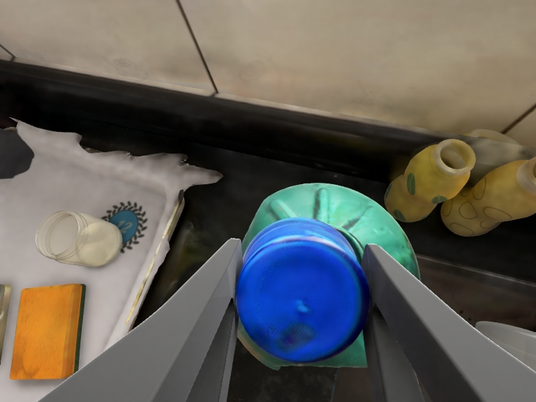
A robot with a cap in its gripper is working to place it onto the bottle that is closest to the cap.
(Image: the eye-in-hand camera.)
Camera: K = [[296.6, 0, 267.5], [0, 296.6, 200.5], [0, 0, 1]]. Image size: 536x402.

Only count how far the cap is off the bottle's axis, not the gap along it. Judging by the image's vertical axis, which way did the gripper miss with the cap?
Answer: Down
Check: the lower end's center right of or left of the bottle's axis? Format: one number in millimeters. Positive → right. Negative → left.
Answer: -9
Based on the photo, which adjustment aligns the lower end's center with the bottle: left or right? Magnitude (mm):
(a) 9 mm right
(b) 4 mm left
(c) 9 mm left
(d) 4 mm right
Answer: a
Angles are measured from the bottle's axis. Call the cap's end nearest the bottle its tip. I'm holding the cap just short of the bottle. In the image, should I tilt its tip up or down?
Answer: Down
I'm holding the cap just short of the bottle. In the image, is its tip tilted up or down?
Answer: Up
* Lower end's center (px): (298, 273)
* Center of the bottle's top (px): (325, 265)
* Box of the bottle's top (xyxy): [284, 225, 367, 308]
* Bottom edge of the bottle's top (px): (328, 309)
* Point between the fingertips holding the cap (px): (301, 257)
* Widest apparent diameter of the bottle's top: 86 px
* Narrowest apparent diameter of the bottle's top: 81 px
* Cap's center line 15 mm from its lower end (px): (301, 293)
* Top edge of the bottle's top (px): (323, 224)
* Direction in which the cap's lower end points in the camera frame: [0.06, -0.10, 0.99]
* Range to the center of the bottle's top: 10.2 cm
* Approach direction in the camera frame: [0.11, 0.29, 0.95]
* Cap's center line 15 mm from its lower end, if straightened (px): (298, 269)
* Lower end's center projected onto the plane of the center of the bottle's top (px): (299, 275)
